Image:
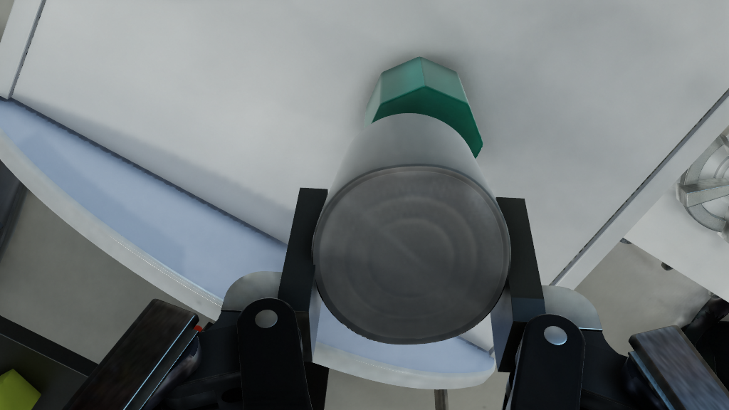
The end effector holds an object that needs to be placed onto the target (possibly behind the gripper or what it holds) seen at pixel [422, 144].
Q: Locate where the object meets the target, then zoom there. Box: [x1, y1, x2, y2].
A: [240, 0, 650, 410]
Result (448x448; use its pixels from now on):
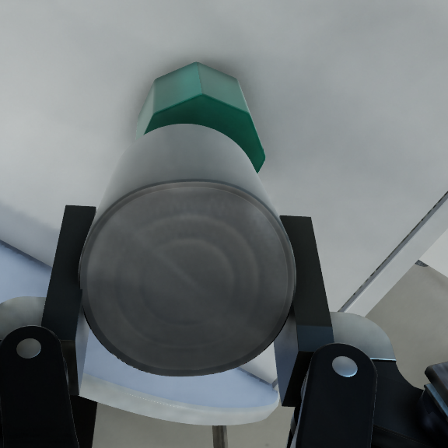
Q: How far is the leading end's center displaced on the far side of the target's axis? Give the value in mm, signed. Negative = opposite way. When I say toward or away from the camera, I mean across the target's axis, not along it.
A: +3.3
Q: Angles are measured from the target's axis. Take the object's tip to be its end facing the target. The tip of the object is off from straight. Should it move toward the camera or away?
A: toward
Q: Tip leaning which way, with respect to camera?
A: Away from the camera.
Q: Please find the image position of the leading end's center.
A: (183,197)
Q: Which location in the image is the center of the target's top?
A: (199,158)
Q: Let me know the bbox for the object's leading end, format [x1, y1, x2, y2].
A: [109, 123, 259, 266]
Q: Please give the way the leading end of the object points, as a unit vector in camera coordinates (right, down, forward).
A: [0.06, -0.32, 0.95]
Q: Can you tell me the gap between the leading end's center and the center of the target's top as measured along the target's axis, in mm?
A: 20.6 mm
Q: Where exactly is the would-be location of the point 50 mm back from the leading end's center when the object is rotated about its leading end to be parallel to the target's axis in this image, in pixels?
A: (189,293)
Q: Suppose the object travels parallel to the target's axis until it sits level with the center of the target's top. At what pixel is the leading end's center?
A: (181,169)
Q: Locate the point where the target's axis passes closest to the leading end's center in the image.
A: (203,185)
